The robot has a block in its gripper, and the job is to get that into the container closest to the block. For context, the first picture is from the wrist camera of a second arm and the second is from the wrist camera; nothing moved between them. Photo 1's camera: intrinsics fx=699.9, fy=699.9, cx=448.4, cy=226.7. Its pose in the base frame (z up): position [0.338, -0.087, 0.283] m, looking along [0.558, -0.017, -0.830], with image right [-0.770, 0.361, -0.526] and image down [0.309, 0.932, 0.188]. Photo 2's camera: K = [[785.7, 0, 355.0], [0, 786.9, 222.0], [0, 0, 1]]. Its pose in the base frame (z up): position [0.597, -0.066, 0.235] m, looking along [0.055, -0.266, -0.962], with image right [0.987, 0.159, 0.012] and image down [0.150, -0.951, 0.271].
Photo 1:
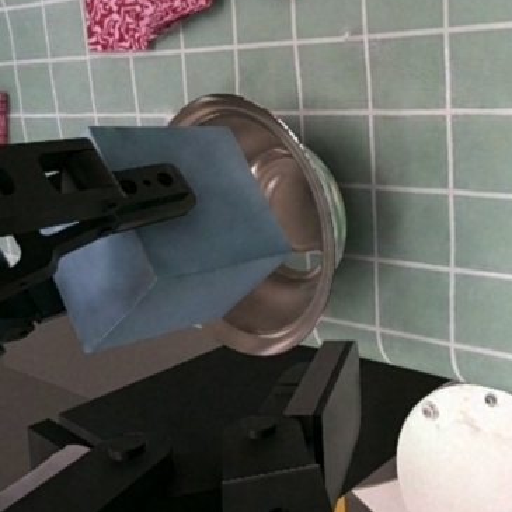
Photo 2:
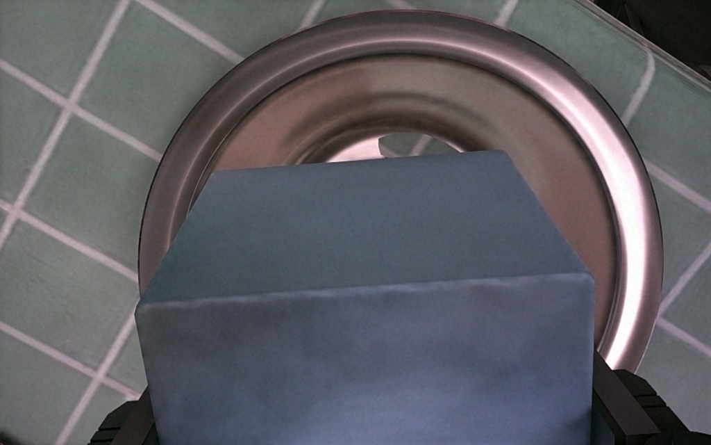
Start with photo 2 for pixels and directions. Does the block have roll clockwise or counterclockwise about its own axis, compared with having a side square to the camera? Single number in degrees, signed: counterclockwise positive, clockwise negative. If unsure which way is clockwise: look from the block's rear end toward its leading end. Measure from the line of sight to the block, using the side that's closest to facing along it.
0.9

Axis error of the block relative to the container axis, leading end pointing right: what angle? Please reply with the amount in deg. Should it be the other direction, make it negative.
0.9

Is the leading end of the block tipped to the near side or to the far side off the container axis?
Near side

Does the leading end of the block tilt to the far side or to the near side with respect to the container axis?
Near side
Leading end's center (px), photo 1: (224, 225)
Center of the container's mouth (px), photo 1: (233, 229)
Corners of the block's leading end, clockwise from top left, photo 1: (229, 124), (294, 252), (219, 320), (163, 202)
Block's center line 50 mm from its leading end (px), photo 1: (128, 238)
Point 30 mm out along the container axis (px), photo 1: (183, 241)
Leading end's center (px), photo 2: (369, 299)
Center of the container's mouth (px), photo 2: (402, 283)
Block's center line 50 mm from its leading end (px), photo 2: (377, 421)
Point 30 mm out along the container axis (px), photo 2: (411, 330)
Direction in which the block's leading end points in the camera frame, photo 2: [-0.01, -0.35, 0.94]
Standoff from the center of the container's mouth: 11.4 mm
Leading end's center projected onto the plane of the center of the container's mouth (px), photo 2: (368, 283)
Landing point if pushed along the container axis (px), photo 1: (242, 221)

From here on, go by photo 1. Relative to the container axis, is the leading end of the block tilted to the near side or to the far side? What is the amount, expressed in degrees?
Near side, 1.3 degrees

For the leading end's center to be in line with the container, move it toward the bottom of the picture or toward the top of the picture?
Down

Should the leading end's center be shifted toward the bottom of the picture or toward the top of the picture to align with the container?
Down
